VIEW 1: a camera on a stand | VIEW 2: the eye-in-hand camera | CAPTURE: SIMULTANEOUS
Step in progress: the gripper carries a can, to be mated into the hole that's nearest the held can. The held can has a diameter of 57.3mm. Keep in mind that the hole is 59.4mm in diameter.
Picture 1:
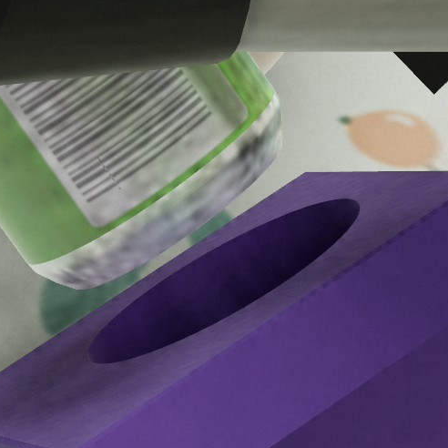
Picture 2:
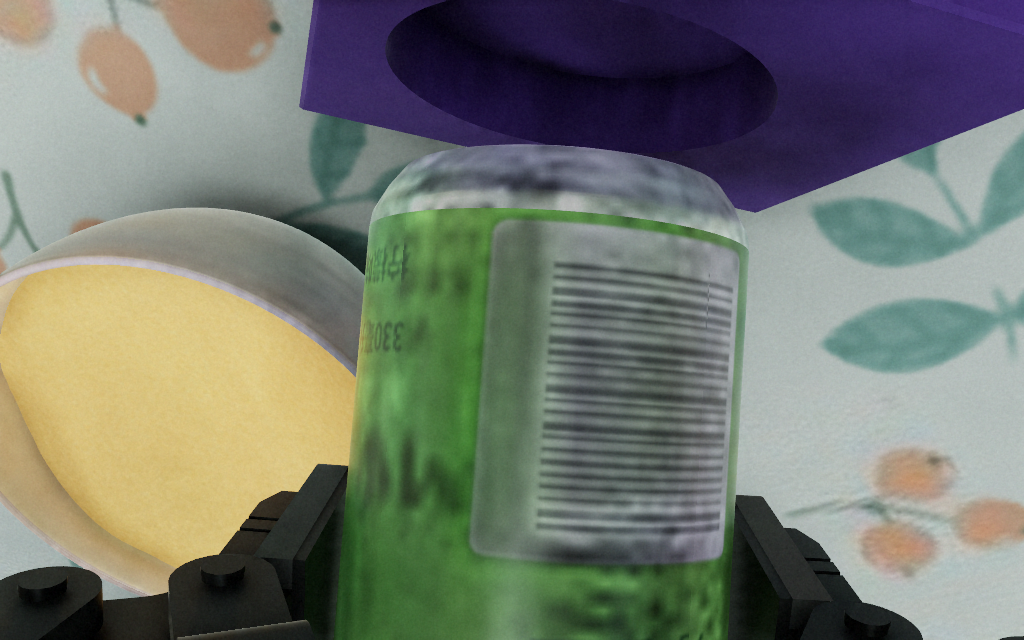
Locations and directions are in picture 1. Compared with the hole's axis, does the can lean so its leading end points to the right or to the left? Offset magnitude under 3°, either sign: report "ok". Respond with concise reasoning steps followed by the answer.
Leading end at [177, 214]
30 mm back along its center line: [87, 86]
If it were straight, that would be at [99, 78]
The difference has a component of 14.8 px to the left
At about 5.32 px/mm, that's 14.8 / 5.32 = 2.8 mm
Its rear end leans asin(2.8 / 30) = 5° that way, so its leading end points to the right
=> Right
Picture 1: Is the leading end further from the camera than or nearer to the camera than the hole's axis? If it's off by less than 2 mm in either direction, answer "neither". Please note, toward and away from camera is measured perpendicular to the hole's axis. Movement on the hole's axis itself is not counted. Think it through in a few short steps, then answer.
Picture 1: leading end at [177, 214], hole at [222, 279]
Picture 2: leading end at [561, 185], hole at [578, 87]
Let g be the gap along the axis, d the offset away from picture 1's camera, and s the offset to the right in picture 1
s ≈ -1.3 mm
In picture 1 it looks 15.1 mm out along the axis: 0.98 g + 0.21 d = 15.1
In picture 2 it looks -0.3 mm across the axis (right is positive): -0.54 d - 0.84 s = -0.3
Solving: g = 14.9 mm, d = 2.6 mm
=> Further
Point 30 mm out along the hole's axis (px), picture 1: [145, 144]
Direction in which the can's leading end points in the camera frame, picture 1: [0.56, 0.80, 0.22]
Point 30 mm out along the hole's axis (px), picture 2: [549, 278]
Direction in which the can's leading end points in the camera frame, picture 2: [0.07, -0.99, 0.08]
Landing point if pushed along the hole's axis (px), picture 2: [575, 94]
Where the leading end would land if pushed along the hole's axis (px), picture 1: [215, 280]
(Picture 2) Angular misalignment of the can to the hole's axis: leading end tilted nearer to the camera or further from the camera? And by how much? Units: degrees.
3° nearer
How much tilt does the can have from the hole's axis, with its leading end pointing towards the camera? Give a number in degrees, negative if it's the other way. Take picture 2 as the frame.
3
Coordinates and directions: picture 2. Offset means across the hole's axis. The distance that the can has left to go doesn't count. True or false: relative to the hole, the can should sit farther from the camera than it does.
False
